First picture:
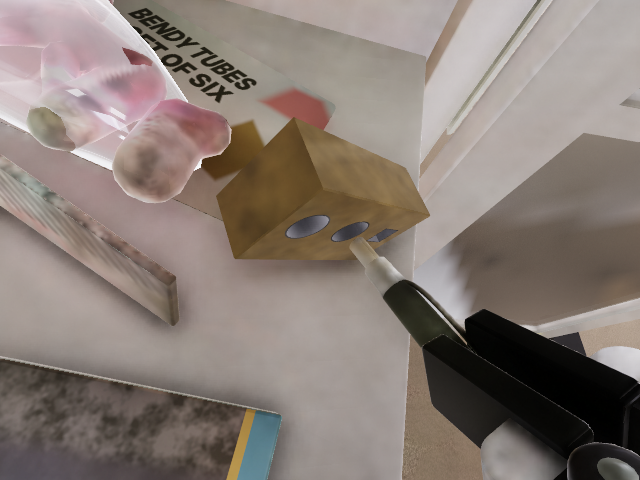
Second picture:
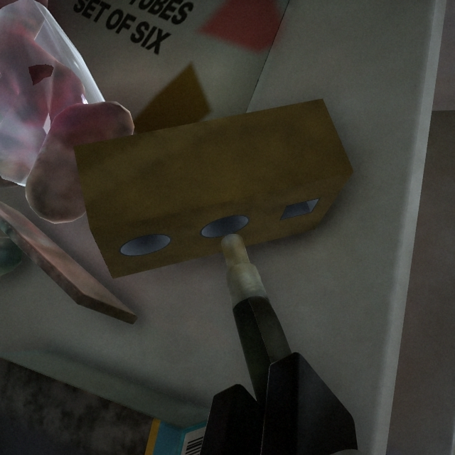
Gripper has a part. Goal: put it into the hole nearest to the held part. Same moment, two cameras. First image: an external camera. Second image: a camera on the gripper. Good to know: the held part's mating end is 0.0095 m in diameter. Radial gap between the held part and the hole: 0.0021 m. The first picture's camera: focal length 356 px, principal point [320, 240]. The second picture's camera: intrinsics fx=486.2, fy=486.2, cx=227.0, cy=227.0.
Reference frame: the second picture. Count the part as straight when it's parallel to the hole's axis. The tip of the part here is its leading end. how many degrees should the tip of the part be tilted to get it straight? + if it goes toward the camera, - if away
+19.5°
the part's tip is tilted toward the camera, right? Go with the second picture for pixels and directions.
no
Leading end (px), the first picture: [356, 242]
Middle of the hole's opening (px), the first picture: [350, 232]
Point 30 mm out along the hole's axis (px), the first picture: [383, 311]
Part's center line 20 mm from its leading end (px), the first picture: [391, 284]
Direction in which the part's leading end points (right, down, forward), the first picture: [-0.51, -0.67, 0.54]
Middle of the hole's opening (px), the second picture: [224, 226]
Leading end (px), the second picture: [231, 240]
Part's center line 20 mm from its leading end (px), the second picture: [250, 299]
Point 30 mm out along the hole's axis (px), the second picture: [256, 329]
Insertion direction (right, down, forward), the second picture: [-0.28, -0.90, 0.34]
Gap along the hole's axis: 4.4 mm
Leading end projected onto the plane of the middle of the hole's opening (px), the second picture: [226, 226]
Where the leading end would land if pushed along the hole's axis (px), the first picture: [351, 231]
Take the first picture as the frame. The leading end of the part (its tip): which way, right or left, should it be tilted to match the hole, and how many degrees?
Right, 14.9°
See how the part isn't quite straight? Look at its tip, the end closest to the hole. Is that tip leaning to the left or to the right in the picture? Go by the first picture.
Left
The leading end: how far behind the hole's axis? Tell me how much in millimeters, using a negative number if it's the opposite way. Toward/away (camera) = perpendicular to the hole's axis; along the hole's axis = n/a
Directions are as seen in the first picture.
0.4
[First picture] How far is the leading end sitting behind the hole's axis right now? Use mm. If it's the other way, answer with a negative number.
0.4
